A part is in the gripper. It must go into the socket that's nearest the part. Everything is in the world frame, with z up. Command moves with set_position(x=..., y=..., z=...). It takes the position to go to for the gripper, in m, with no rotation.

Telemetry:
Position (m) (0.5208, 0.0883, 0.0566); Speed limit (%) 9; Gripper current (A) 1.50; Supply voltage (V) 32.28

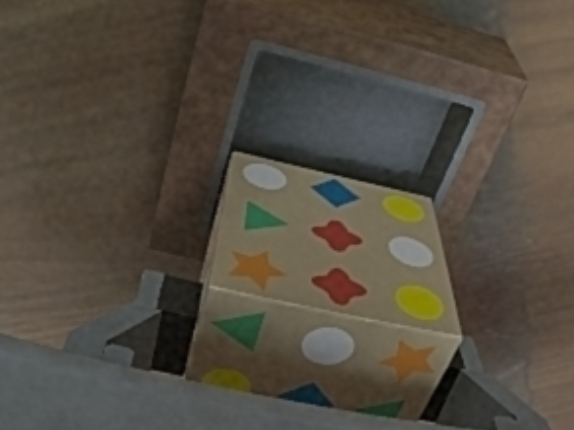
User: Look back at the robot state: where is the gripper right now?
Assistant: (0.5208, 0.0883, 0.0566)
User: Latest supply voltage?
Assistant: 32.28 V
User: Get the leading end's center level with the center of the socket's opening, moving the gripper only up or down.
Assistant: set_position(x=0.5208, y=0.0883, z=0.0548)
